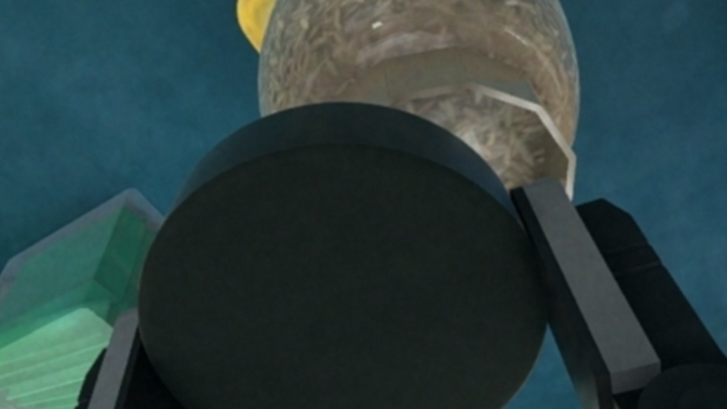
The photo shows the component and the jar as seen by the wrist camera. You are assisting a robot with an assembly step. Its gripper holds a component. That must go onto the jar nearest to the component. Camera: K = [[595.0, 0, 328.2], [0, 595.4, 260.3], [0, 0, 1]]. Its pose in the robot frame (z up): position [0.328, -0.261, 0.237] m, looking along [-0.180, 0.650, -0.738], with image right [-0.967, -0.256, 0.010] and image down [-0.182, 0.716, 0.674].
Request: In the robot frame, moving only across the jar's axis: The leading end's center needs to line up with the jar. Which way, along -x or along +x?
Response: -x
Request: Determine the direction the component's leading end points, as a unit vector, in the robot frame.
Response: [-0.08, 0.13, -0.99]
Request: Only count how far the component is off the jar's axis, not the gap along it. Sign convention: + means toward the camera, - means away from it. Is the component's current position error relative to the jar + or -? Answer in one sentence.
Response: The error is +.
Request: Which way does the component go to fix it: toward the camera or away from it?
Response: Away from the camera, 7 mm.
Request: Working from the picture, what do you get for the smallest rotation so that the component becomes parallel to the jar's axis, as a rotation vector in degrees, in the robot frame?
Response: [-8, -5, 0]
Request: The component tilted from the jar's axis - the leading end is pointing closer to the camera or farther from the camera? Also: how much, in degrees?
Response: Farther, 9 deg
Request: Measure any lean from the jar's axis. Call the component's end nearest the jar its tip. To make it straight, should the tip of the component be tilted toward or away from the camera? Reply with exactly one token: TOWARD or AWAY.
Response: TOWARD
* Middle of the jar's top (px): (439, 208)
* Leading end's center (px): (341, 268)
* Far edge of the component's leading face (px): (366, 390)
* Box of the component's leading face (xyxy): [168, 99, 519, 391]
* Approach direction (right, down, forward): [-0.01, -0.67, 0.74]
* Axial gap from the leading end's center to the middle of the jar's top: 22 mm
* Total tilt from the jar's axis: 9 deg
